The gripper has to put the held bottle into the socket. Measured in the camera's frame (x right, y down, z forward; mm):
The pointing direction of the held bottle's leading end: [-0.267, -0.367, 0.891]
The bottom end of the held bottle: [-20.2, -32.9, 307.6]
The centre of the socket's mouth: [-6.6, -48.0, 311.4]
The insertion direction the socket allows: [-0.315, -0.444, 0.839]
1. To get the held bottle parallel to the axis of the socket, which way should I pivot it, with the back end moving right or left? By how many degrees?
right, 3°
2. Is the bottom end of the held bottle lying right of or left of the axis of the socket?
left
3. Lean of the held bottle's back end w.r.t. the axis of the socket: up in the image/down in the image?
up
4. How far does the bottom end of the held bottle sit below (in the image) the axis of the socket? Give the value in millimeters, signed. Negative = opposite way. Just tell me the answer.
11.5
